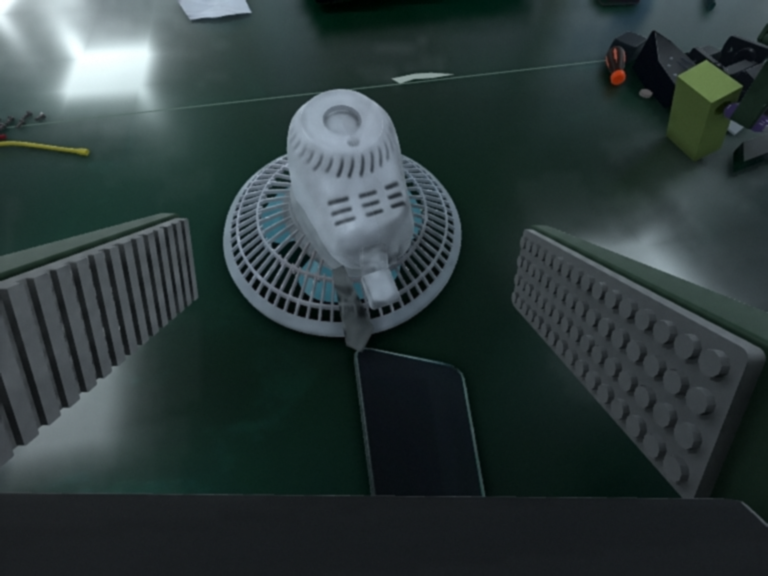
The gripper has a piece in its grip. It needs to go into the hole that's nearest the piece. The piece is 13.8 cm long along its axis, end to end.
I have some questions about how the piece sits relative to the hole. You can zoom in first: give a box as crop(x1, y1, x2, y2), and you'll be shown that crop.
crop(668, 60, 768, 160)
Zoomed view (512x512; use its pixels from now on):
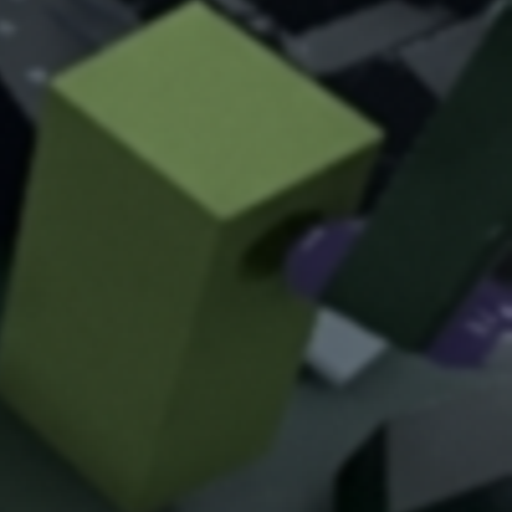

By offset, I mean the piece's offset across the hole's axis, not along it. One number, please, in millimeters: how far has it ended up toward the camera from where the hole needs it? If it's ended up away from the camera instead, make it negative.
-7.2 mm

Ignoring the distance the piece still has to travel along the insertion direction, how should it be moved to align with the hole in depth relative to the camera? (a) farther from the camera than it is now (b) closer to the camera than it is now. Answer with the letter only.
b
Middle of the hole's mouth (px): (278, 247)
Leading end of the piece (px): (309, 247)
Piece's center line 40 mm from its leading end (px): (475, 328)
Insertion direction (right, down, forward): [-0.26, -0.80, 0.53]
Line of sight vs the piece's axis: 57 degrees
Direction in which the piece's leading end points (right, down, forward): [-0.26, -0.71, 0.66]
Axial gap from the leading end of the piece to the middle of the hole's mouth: 0.9 mm
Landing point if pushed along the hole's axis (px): (306, 245)
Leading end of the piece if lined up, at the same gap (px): (281, 249)
